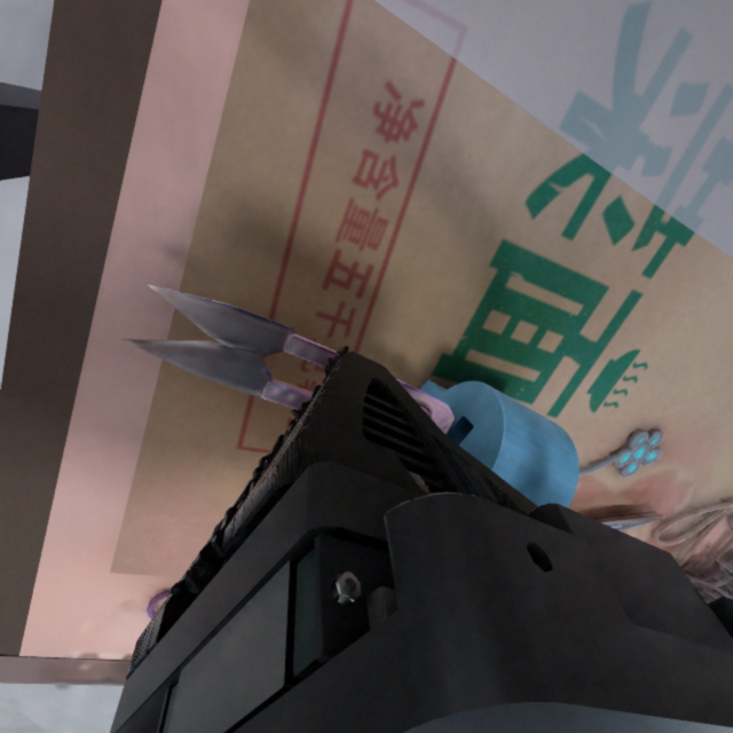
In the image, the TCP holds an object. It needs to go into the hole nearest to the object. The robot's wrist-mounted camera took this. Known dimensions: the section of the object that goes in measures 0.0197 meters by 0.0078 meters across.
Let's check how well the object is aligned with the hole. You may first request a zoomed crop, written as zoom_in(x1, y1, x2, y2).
zoom_in(270, 280, 510, 520)
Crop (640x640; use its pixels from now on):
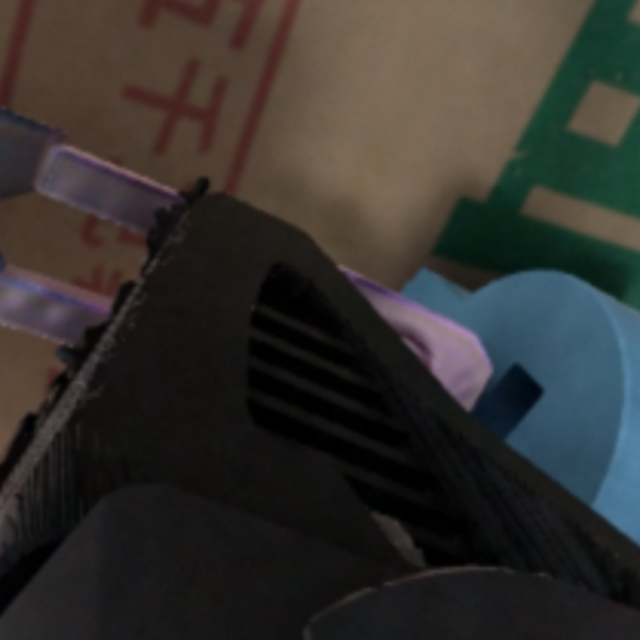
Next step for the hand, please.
Tilt the object's back end 4° up in the image and 5° farther from the camera, pivoting on its leading end. Roll it 11° clockwise, as seen from its back end. Shift the object 3 mm down in the image and 4 mm closer to the camera. Then push it straight in.
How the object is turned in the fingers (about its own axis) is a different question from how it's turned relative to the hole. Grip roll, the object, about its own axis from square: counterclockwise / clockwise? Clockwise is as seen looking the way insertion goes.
counterclockwise
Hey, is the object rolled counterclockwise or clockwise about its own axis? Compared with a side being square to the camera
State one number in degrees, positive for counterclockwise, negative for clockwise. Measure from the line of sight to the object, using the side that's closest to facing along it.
-15
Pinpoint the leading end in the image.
x=462, y=389
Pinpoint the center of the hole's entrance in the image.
x=486, y=427
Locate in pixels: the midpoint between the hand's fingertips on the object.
x=201, y=278
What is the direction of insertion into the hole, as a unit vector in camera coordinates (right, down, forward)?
[0.82, 0.41, 0.41]
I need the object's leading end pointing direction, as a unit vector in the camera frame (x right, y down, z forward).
[0.81, 0.33, 0.49]
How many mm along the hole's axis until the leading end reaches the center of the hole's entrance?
4 mm
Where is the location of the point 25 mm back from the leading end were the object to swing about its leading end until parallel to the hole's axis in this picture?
x=321, y=323
